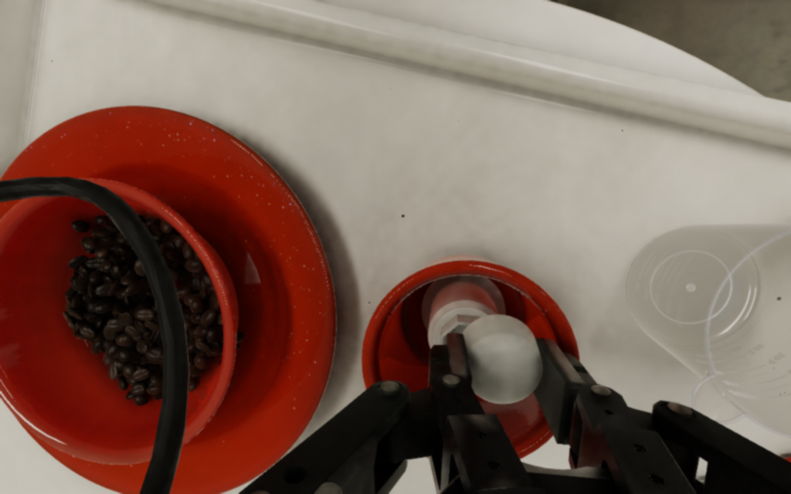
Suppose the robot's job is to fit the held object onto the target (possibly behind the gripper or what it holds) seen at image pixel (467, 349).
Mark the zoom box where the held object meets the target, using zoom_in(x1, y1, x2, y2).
zoom_in(400, 250, 600, 450)
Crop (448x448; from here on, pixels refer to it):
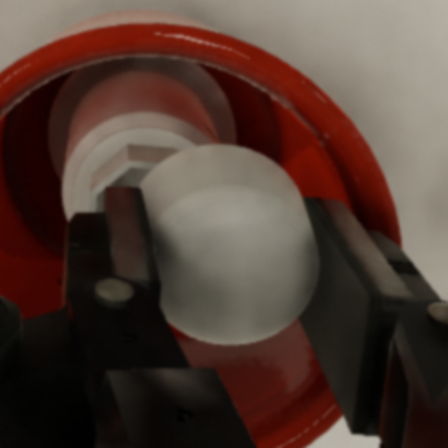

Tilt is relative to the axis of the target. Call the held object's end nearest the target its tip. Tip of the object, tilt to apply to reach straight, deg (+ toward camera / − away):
-9°

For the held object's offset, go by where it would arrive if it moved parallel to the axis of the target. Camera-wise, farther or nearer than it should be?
Nearer

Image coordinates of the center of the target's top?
[150, 222]

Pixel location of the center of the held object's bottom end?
[215, 225]

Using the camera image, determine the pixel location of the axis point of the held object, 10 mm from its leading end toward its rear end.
[225, 254]

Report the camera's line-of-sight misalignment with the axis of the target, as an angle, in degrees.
20

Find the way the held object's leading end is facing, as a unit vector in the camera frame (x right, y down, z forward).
[0.09, -0.25, 0.96]

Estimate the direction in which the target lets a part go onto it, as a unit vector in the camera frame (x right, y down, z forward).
[0.14, -0.10, 0.98]

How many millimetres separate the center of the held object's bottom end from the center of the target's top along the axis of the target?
14 mm

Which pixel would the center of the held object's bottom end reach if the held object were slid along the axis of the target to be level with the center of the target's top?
[207, 199]
